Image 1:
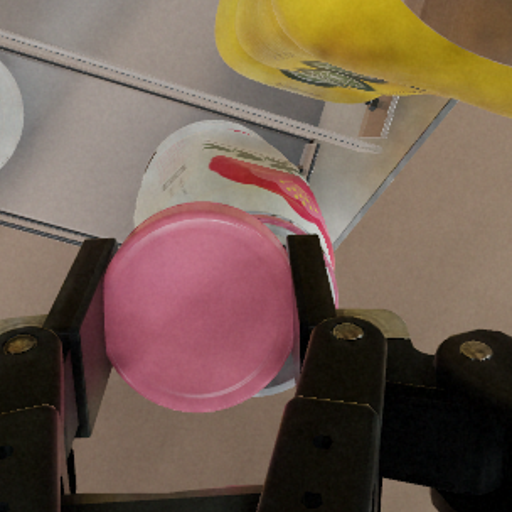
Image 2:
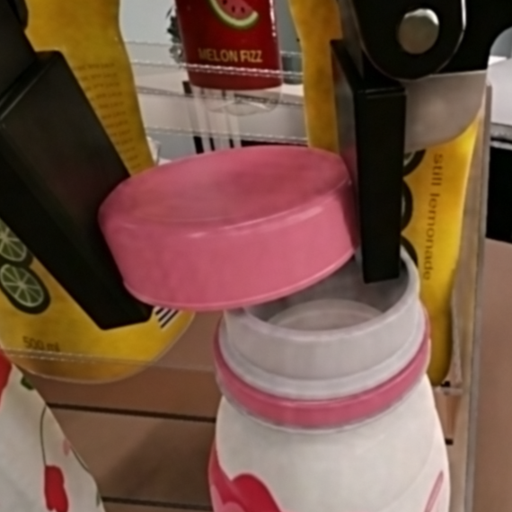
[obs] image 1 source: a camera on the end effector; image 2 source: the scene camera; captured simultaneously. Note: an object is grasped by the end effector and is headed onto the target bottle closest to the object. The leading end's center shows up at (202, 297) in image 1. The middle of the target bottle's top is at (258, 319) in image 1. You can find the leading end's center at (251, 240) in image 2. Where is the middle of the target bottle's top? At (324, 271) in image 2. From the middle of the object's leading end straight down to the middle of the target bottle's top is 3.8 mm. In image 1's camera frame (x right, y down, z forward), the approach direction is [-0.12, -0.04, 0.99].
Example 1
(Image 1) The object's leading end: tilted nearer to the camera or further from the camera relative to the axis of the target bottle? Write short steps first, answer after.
Leading end at (202, 297)
10 mm back along its center line: (199, 310)
If it were straight, that would be at (203, 311)
The difference has a component of 2.2 px nearer to the camera
At about 5.01 px/mm, that's 2.2 / 5.01 = 0.4 mm
Its back end leans asin(0.4 / 10) = 2° that way, so its leading end points further from the camera
So: further
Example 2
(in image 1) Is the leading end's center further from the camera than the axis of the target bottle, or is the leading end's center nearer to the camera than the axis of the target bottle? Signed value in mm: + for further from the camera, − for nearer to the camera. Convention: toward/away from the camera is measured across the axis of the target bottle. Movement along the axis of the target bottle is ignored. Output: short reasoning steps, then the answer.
Image 1: leading end at (202, 297), target bottle at (258, 319)
Image 2: leading end at (251, 240), target bottle at (324, 271)
Let g be the gap along the axis, d the offset away from image 1's camera, and s the offset to the right in image 1
s ≈ -10.6 mm
In image 1 it looks -8.3 mm out along the axis: 0.32 g + 0.94 d + 0.09 s = -8.3
In image 2 it looks 6.4 mm out along the axis: 0.83 g - 0.54 d + 0.16 s = 6.4
Solving: g = 3.8 mm, d = -9.1 mm
So: -9.1
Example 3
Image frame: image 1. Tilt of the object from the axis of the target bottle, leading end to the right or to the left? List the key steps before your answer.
Leading end at (202, 297)
10 mm back along its center line: (199, 310)
If it were straight, that would be at (203, 311)
The difference has a component of 4.4 px to the left
At about 5.14 px/mm, that's 4.4 / 5.14 = 0.9 mm
Its back end leans asin(0.9 / 10) = 5° that way, so its leading end points to the right
So: right
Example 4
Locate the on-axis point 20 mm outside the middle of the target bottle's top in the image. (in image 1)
(270, 352)
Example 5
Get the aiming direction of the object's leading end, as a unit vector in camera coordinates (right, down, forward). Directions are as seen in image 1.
[-0.03, -0.01, 1.00]
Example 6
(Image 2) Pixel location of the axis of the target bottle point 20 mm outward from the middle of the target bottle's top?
(319, 165)
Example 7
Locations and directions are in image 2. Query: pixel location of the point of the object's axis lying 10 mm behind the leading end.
(238, 189)
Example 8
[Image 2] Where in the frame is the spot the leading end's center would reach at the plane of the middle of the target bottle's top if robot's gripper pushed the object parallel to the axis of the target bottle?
(254, 258)
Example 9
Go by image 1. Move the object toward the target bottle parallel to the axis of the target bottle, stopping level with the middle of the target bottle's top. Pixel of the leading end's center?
(201, 292)
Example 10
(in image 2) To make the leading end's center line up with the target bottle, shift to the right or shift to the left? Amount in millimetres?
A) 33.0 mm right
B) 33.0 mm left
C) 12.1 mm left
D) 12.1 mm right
D
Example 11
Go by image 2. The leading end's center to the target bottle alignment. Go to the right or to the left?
right
